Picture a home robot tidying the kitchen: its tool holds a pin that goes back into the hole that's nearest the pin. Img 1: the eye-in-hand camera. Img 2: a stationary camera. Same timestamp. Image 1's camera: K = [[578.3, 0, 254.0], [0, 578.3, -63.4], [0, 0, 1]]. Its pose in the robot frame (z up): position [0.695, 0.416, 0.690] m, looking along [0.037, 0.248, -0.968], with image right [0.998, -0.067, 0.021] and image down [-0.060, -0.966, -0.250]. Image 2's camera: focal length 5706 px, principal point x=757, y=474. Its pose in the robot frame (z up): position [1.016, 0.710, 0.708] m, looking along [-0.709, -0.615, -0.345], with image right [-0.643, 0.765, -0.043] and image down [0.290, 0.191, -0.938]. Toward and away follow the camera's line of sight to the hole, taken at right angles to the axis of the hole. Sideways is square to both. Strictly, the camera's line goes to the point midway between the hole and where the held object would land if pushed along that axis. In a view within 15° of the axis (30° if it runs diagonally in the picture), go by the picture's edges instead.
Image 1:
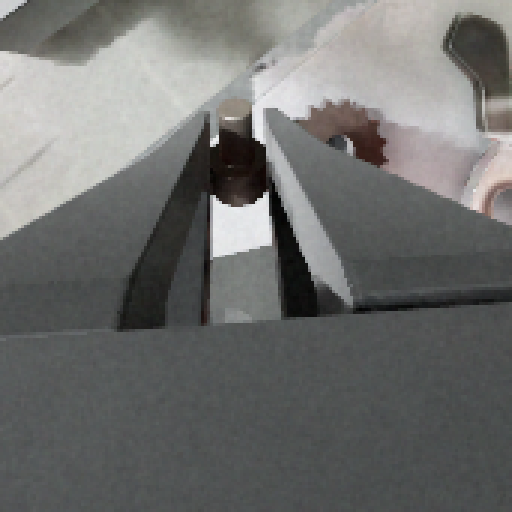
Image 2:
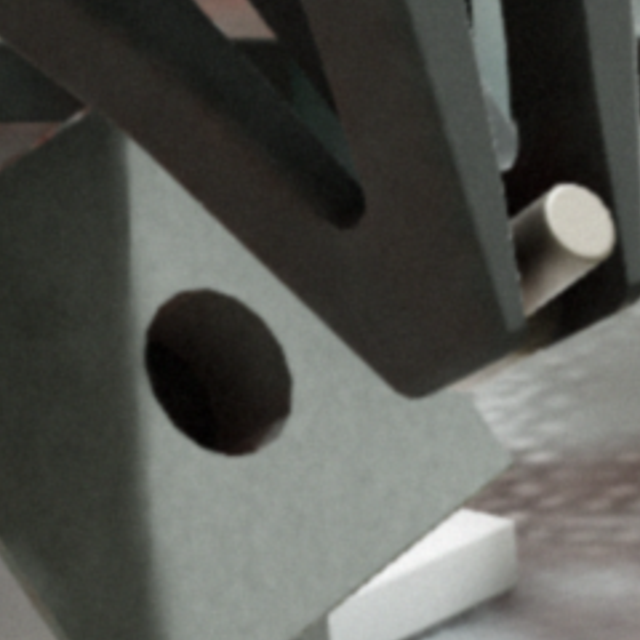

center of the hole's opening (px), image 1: x=223, y=340
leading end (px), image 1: x=239, y=183
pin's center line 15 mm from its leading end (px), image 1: x=235, y=126
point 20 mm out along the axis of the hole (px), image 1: x=217, y=268
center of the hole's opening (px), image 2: x=219, y=372
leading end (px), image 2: x=445, y=323
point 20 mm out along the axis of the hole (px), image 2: x=350, y=293
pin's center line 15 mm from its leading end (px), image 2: x=548, y=246
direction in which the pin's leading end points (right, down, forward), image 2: [-0.59, 0.40, 0.70]
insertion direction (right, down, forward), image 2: [-0.63, 0.33, 0.70]
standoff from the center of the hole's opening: 35.0 mm
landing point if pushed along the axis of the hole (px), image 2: x=208, y=461
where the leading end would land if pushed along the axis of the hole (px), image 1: x=247, y=309
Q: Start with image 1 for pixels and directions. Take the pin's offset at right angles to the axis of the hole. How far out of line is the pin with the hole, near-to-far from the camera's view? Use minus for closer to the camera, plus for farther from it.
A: +6.7 mm
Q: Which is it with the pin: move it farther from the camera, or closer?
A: Move it closer to the camera, 6.7 mm.
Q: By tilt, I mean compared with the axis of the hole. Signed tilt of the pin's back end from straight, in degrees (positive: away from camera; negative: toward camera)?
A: -5°
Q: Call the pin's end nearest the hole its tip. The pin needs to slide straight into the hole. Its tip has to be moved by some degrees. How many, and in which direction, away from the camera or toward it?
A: 5 degrees, toward the camera.
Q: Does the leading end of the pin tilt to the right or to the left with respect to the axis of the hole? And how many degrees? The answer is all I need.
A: 0°
